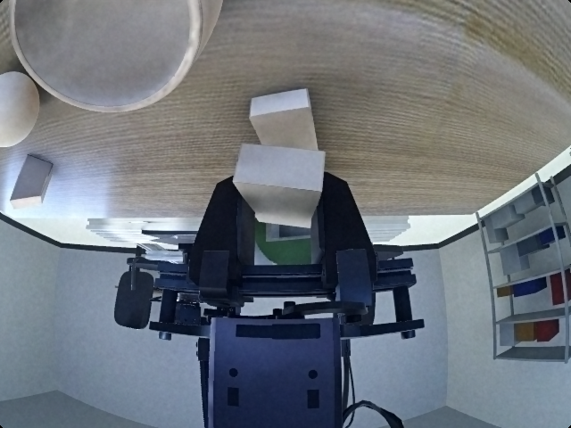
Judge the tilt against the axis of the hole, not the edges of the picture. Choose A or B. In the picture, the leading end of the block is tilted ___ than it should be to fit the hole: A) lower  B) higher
B
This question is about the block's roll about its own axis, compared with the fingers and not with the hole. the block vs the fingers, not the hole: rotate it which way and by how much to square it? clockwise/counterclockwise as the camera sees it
counterclockwise, 9°
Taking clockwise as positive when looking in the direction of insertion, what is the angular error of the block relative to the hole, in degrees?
10°
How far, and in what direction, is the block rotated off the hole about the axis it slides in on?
10 degrees clockwise
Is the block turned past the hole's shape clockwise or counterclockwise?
clockwise
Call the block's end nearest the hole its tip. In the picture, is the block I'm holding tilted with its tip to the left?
Yes
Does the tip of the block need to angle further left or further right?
Further right
